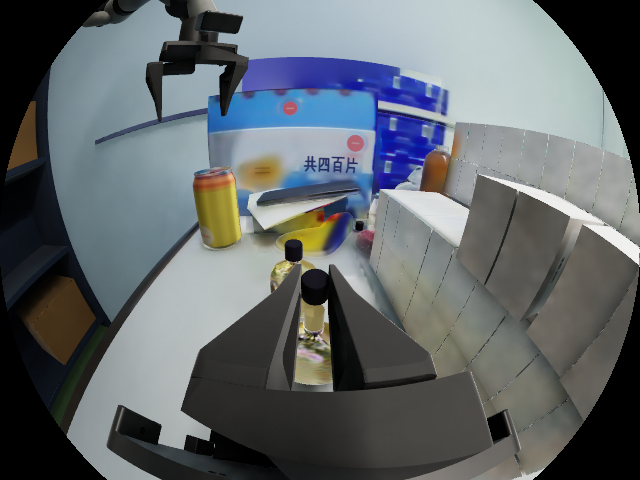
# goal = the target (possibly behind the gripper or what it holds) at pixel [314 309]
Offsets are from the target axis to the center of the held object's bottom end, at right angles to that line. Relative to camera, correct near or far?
Near
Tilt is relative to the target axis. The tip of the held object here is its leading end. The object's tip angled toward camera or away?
away
